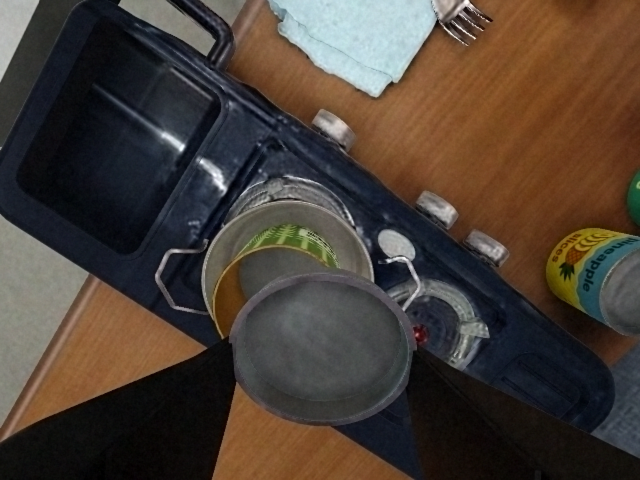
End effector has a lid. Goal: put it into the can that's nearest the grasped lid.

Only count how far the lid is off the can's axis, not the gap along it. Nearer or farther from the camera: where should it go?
farther
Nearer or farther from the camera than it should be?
nearer
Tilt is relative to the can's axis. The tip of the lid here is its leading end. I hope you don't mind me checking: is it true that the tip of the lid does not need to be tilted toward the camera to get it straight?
Yes
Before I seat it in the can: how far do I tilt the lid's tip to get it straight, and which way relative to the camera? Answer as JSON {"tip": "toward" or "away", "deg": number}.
{"tip": "away", "deg": 8}
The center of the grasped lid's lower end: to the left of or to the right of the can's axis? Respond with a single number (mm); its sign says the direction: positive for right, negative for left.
+18.7
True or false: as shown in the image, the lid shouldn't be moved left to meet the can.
False
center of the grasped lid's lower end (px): (322, 337)
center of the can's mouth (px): (280, 310)
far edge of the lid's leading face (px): (311, 397)
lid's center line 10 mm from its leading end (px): (321, 356)
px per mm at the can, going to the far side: 2.0
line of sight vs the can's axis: 26 degrees
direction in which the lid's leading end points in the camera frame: [0.02, -0.36, 0.93]
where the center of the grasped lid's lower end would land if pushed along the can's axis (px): (321, 303)
